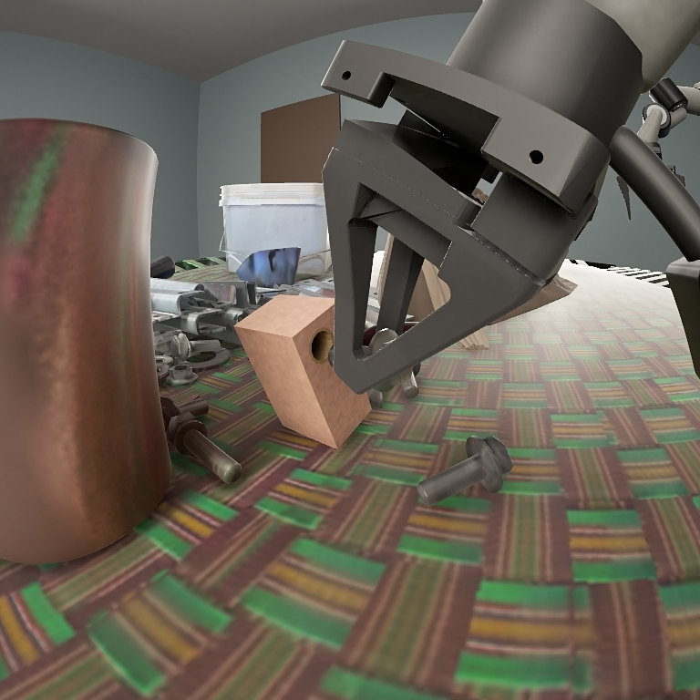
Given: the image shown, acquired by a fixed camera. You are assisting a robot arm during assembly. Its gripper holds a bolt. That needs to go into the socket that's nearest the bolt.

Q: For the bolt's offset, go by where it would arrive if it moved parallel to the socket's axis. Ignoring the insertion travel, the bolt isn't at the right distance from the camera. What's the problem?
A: It's too far from the camera.

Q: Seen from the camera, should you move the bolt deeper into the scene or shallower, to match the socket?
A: Shallower

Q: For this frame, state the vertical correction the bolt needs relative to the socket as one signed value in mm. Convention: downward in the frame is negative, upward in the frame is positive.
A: +3.1 mm

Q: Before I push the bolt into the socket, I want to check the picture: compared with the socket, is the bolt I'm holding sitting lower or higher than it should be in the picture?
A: lower

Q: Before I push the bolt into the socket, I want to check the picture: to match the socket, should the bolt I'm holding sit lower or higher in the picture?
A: higher

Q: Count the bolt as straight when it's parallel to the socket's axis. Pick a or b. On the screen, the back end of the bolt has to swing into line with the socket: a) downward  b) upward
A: a
